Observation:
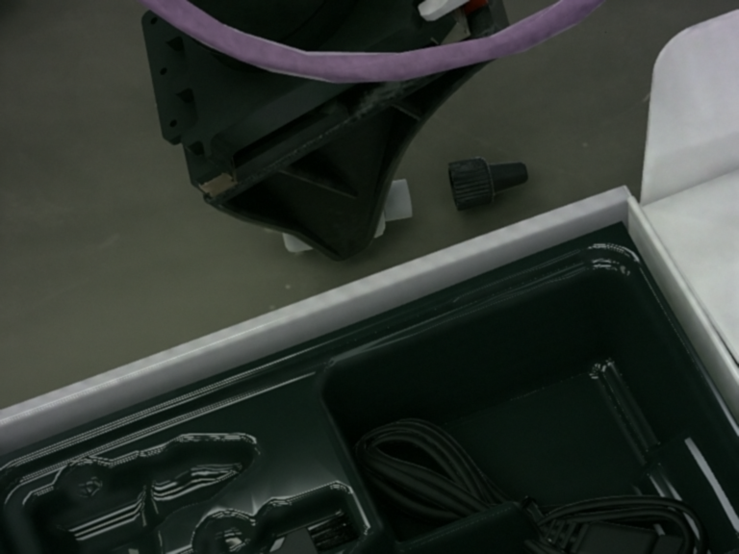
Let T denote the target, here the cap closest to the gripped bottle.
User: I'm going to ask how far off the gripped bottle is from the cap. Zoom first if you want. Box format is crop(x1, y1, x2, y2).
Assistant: crop(370, 130, 480, 240)
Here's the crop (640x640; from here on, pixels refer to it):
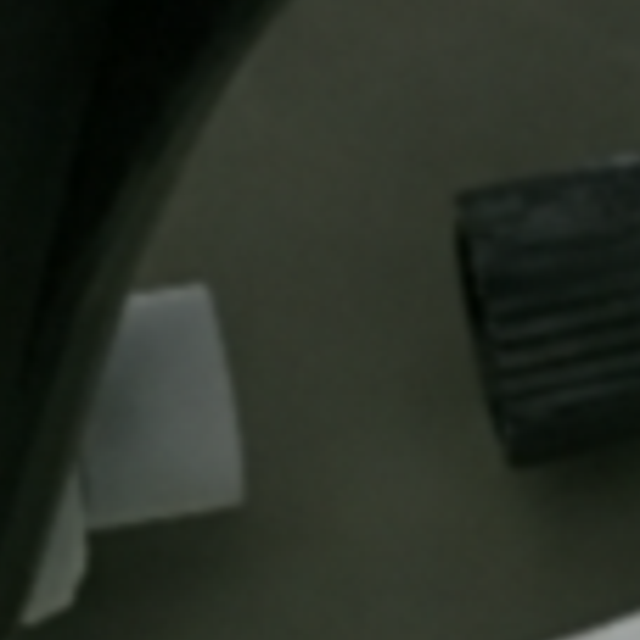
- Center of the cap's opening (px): (479, 332)
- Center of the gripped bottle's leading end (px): (221, 394)
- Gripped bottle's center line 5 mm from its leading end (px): (128, 410)
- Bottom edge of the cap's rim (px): (503, 448)
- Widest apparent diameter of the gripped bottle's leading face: 218 px
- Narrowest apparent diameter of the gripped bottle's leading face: 20 px
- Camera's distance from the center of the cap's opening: 88.7 cm
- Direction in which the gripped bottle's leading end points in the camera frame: [0.98, -0.17, 0.07]
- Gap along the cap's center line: 0.0148 m
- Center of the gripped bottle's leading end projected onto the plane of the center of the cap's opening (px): (493, 339)
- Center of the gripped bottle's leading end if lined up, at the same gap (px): (209, 386)

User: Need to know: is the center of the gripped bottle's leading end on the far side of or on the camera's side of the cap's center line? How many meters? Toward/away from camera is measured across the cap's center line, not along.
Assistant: Unclear from this view: probably between 0.0200 m to the camera's side and 0.0040 m to the camera's side. A closer look or another angle would help.
